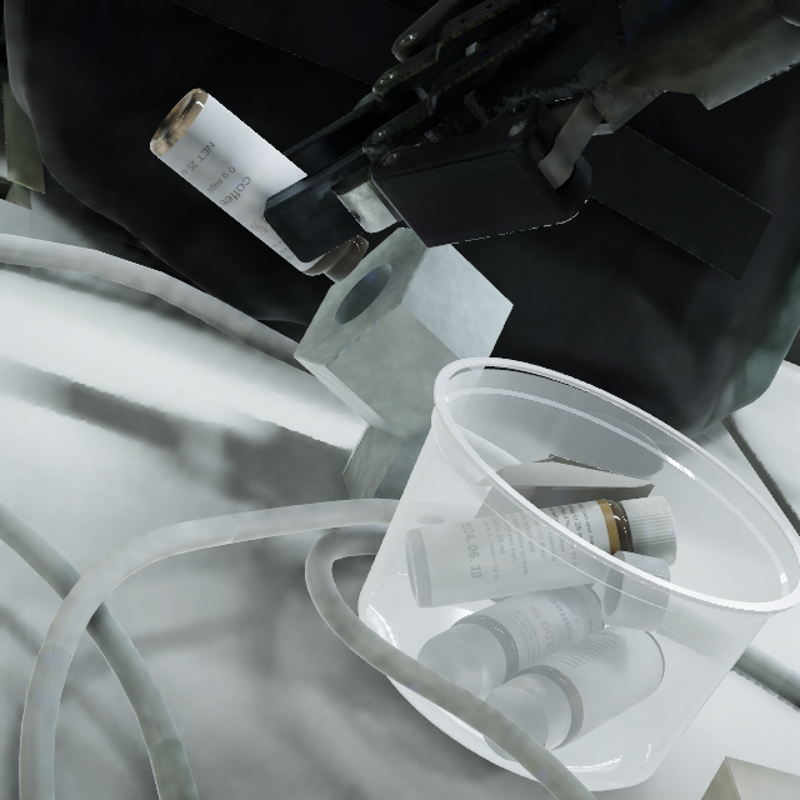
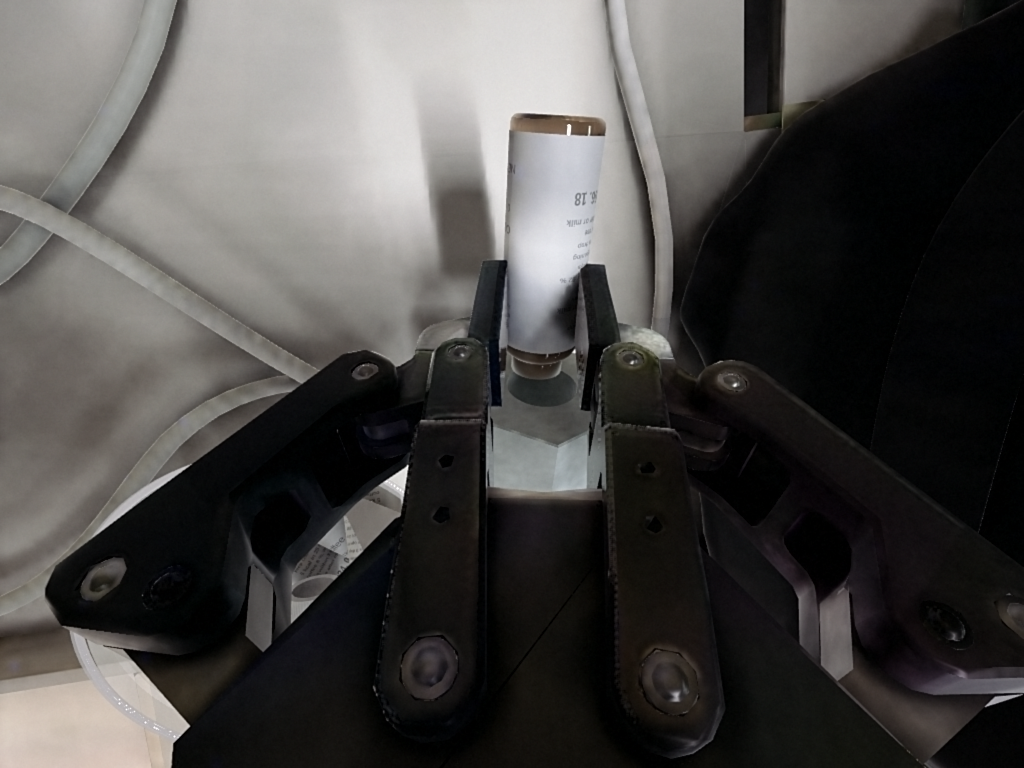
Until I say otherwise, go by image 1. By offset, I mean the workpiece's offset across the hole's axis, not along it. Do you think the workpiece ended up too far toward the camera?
Yes
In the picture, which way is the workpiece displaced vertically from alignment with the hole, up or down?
Up
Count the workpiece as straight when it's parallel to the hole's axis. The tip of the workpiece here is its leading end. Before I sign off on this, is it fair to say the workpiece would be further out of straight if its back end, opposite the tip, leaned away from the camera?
Yes
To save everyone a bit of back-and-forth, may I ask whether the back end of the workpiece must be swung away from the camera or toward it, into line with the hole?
Toward
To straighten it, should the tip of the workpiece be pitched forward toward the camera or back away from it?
The tip should be pitched back away from the camera.
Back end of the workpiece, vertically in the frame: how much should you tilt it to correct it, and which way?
4°, up
